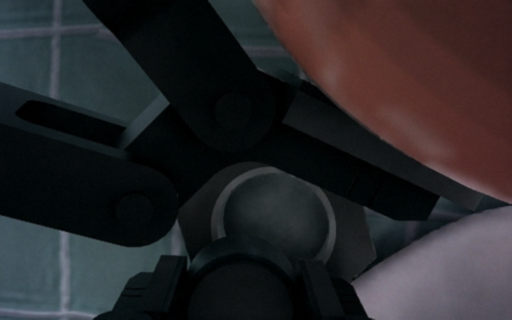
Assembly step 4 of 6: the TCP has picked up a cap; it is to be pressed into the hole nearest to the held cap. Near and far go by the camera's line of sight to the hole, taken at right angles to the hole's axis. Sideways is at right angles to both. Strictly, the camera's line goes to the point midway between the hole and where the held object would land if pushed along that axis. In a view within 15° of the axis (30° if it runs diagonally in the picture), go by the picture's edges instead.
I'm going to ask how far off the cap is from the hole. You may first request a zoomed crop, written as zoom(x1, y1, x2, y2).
zoom(50, 40, 330, 320)
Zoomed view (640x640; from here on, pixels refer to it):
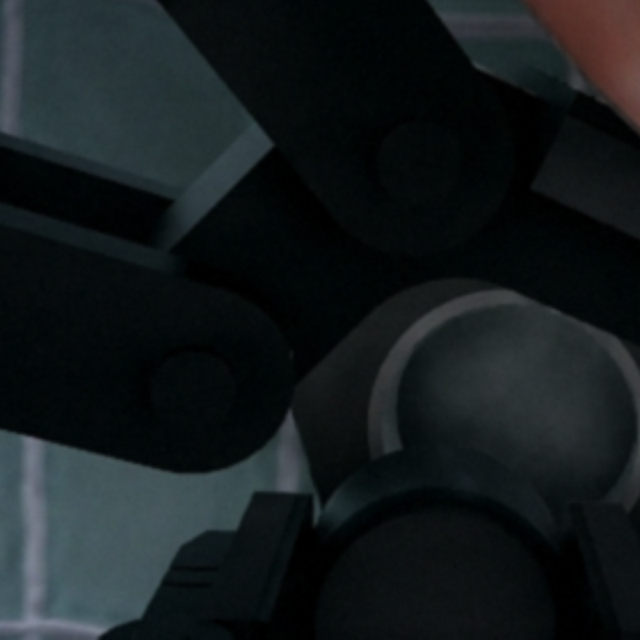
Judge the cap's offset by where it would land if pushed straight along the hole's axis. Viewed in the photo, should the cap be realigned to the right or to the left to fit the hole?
Right
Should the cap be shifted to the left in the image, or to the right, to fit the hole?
It should be shifted to the right.
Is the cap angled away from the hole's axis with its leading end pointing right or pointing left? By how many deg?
Left, 9°
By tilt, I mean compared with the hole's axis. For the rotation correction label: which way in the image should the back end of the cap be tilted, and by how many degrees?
Left, 9°
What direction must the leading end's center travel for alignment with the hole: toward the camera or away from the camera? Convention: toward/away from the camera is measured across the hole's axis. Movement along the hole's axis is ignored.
Toward
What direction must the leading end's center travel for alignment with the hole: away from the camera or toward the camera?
Toward
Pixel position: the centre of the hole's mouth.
(509, 431)
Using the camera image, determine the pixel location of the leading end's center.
(435, 564)
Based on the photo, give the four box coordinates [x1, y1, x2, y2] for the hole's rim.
[382, 304, 638, 556]
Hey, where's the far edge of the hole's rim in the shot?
(461, 546)
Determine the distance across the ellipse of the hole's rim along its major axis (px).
258 px
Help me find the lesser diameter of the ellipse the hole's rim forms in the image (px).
249 px
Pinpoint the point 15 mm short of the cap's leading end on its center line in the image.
(435, 620)
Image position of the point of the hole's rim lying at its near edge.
(557, 314)
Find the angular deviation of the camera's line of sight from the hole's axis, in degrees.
14°
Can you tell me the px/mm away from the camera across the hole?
8.0
